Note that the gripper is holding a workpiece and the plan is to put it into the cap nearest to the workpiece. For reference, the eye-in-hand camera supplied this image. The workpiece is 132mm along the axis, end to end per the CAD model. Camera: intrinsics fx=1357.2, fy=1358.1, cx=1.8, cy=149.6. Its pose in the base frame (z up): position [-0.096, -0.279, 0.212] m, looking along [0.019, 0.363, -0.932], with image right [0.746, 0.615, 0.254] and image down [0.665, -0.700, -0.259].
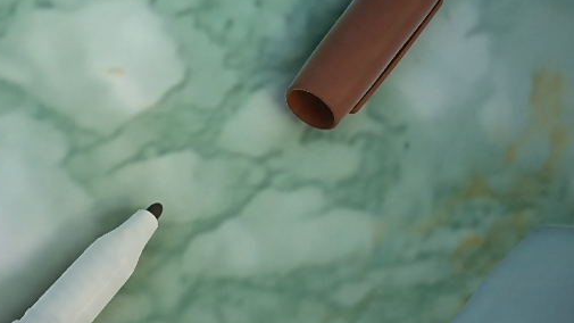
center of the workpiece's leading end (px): (160, 204)
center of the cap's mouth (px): (310, 109)
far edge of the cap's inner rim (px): (302, 119)
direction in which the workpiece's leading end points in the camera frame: [0.64, -0.65, 0.41]
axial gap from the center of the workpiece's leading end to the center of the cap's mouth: 3.18 cm
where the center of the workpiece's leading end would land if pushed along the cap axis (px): (265, 73)
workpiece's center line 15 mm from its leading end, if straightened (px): (107, 270)

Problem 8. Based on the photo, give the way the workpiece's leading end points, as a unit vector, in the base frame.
[0.06, 1.00, -0.05]

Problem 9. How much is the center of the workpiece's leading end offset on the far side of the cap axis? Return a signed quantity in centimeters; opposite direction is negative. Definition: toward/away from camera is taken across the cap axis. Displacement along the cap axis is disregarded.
-0.04

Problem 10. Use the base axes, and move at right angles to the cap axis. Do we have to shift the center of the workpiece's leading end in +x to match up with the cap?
yes

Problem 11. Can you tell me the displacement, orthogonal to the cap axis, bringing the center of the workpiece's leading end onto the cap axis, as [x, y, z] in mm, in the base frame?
[9.8, 0.0, 1.3]

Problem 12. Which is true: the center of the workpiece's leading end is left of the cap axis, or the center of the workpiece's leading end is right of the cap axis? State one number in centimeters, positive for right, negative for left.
-0.99

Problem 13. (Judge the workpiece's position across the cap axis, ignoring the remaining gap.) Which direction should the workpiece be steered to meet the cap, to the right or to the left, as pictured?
It should be steered to the right.

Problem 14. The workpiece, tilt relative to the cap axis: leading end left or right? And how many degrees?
2.6 degrees right

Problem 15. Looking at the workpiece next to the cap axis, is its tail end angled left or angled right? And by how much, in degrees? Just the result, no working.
2.6 degrees left

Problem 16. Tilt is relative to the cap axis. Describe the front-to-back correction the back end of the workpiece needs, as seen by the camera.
Leaning away from the camera

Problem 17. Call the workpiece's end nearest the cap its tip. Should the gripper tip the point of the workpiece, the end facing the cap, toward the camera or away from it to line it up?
Toward the camera
